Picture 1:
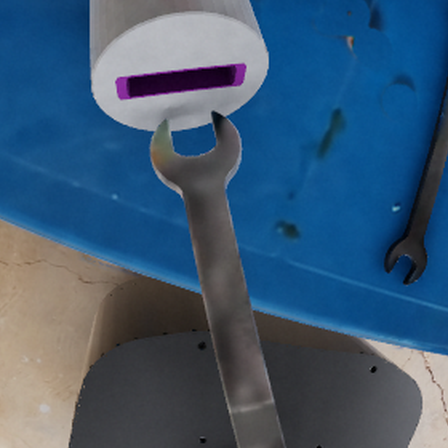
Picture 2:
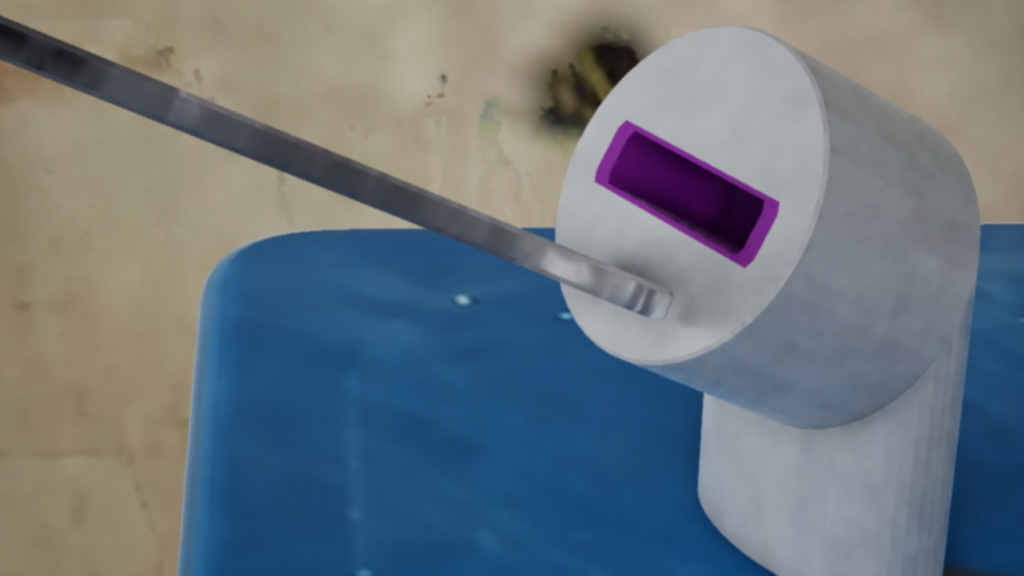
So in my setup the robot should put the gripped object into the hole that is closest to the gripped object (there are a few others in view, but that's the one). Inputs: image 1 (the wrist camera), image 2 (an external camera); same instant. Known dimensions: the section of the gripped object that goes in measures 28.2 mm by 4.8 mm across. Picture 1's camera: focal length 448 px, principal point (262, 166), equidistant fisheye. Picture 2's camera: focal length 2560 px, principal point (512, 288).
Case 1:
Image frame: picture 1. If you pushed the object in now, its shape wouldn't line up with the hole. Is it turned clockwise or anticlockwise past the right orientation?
It's turned anticlockwise past it.
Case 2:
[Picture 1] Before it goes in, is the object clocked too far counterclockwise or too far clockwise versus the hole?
counterclockwise
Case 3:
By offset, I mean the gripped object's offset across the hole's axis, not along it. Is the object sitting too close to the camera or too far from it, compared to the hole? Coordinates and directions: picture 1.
Too far
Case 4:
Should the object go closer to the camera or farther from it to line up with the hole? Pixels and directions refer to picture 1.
Closer
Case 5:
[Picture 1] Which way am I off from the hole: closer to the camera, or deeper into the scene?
Deeper into the scene.
